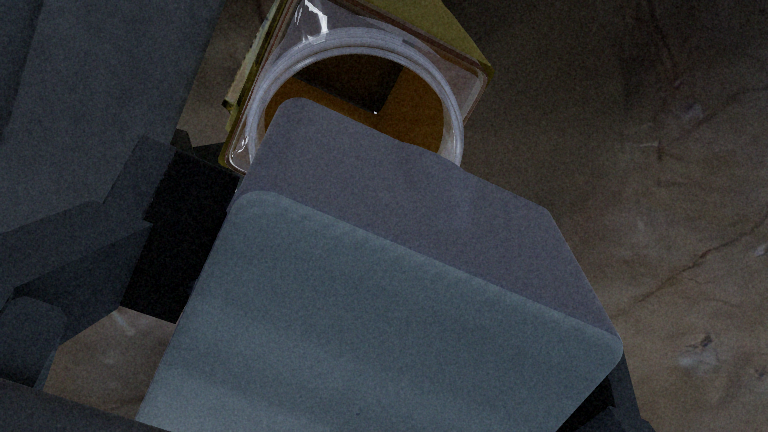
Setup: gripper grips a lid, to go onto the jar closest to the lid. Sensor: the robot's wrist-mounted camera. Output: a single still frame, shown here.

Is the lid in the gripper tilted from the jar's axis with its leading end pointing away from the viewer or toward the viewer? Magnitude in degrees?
Toward, 5°
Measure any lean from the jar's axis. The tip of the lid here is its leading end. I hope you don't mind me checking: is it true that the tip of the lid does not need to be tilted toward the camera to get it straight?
Yes
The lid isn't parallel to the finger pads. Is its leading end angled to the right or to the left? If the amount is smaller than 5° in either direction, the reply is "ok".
ok
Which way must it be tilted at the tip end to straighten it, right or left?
left
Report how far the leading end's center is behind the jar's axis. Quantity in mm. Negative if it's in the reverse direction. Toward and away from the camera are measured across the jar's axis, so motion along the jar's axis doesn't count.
7.4
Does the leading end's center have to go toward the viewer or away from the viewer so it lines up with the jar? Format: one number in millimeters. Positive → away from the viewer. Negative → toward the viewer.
-7.4
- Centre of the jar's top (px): (356, 154)
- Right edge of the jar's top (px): (463, 148)
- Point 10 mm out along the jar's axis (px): (357, 171)
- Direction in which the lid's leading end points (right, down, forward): [0.00, -0.52, 0.85]
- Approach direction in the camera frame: [-0.06, -0.45, 0.89]
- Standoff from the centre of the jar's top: 37.2 mm
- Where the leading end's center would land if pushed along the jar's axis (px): (357, 184)
